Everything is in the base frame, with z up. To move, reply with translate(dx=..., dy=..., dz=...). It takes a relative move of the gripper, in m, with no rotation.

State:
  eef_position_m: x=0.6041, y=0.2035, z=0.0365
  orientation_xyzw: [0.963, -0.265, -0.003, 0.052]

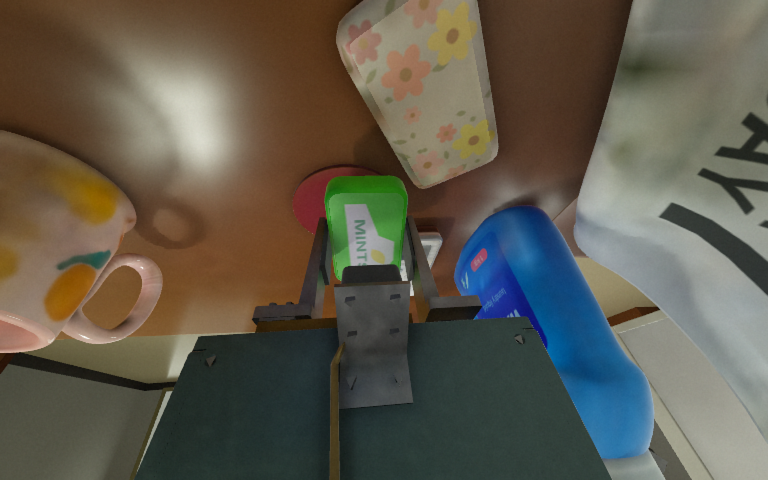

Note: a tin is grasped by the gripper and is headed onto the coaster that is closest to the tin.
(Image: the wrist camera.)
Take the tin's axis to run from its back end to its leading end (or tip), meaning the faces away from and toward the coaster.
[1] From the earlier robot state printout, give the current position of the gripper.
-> x=0.6041, y=0.2035, z=0.0365

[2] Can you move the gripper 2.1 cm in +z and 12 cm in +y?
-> translate(dx=0.0000, dy=0.1200, dz=0.0210)

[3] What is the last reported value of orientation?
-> [0.963, -0.265, -0.003, 0.052]
